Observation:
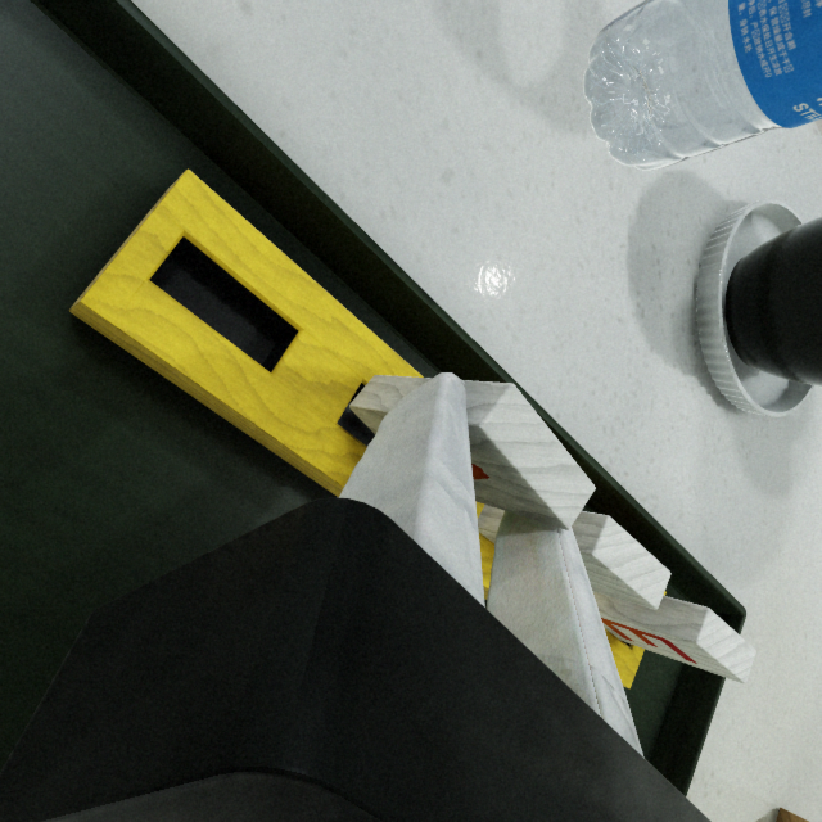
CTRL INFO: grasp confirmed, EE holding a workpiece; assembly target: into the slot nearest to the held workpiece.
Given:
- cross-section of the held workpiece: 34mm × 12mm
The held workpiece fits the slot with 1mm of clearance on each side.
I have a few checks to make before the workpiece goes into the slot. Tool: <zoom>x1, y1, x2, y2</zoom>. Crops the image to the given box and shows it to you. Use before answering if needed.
<zoom>200, 220, 560, 580</zoom>
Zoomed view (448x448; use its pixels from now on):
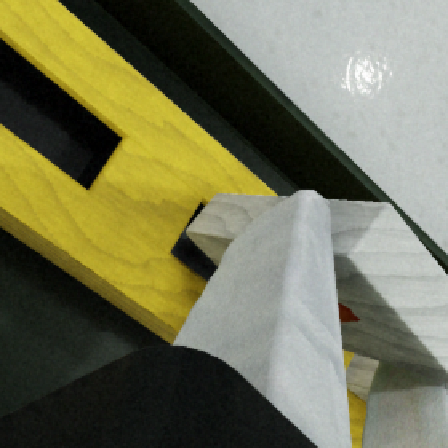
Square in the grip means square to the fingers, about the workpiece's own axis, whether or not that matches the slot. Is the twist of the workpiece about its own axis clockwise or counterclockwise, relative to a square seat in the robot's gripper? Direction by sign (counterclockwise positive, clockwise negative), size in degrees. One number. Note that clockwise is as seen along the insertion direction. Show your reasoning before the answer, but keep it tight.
Across its leading end, its midline runs from [233, 283] to [265, 242]
Square in the fingers, that would run from [233, 283] to [265, 242]
So it's rolled about 0°
Final answer: 0
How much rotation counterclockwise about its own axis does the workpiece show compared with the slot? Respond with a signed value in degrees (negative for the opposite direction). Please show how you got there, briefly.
Across its leading end, its midline runs from [233, 283] to [265, 242]
Matched to the slot, that would run from [235, 285] to [263, 240]
So it's rolled about 7° clockwise
Final answer: -7
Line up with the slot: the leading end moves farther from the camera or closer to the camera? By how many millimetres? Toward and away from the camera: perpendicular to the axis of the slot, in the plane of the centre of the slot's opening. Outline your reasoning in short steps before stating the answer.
Leading end at [249, 262], slot at [243, 271]
Gap along the axis ≈ 5.4 mm
Pushed straight in, it lands at [236, 262]
Its miss has a component of 8.2 px closer to the camera
Scale that way ≈ 3.7 px/mm
Offset = 8.2 / 3.7 = 2.2 mm
Final answer: farther, 2.2 mm
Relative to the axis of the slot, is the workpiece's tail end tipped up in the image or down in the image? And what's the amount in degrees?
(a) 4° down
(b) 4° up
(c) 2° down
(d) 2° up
a
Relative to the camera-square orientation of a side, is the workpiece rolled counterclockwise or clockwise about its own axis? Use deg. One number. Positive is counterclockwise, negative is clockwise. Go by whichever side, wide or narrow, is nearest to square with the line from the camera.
-31
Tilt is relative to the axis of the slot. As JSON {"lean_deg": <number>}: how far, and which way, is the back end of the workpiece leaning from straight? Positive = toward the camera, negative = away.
{"lean_deg": 3}
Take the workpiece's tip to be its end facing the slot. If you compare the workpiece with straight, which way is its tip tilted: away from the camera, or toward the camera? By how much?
Away from the camera, 3 degrees
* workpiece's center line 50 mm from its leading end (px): [402, 293]
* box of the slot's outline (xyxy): [169, 199, 309, 339]
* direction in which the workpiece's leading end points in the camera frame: [-0.53, -0.08, 0.85]
